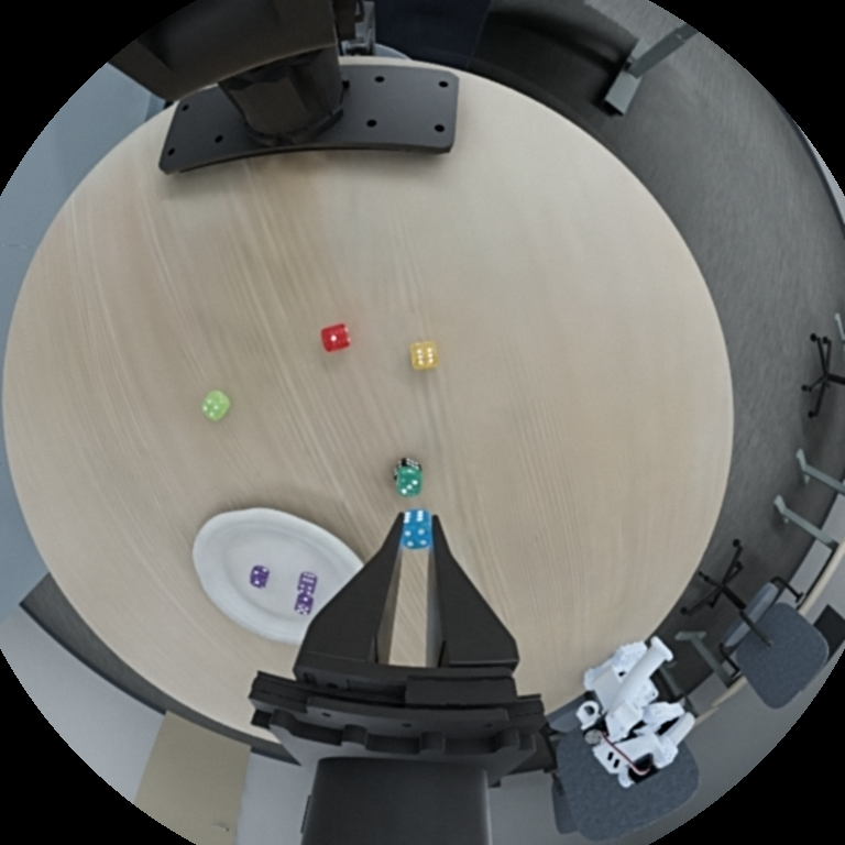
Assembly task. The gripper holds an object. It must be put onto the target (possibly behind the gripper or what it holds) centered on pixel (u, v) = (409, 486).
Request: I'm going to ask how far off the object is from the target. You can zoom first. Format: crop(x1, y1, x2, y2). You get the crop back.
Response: crop(360, 440, 480, 560)
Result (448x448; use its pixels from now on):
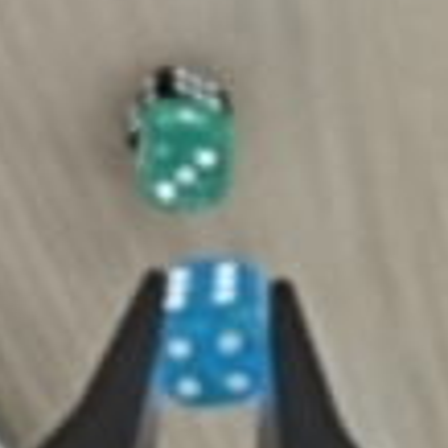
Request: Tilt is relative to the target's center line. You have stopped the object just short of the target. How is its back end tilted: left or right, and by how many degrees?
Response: Left, 6°
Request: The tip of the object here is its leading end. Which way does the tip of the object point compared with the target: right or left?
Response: Right
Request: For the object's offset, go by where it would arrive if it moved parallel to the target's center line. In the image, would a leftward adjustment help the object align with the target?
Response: Yes
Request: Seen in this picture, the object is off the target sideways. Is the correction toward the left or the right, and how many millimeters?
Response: Toward the left, 1.7 mm
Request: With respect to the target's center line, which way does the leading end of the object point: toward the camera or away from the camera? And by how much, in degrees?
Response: away, 1 degree
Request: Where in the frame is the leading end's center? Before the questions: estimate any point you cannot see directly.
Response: (213, 300)
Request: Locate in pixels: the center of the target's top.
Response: (186, 175)
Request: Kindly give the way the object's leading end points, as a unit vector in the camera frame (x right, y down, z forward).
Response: [0.03, -0.29, 0.96]
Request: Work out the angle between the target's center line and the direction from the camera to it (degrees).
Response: 28 degrees
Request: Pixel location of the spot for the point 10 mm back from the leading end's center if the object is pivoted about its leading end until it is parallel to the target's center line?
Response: (219, 346)
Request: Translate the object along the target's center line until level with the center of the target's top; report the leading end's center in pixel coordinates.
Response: (195, 161)
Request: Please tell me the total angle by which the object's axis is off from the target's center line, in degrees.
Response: 7 degrees
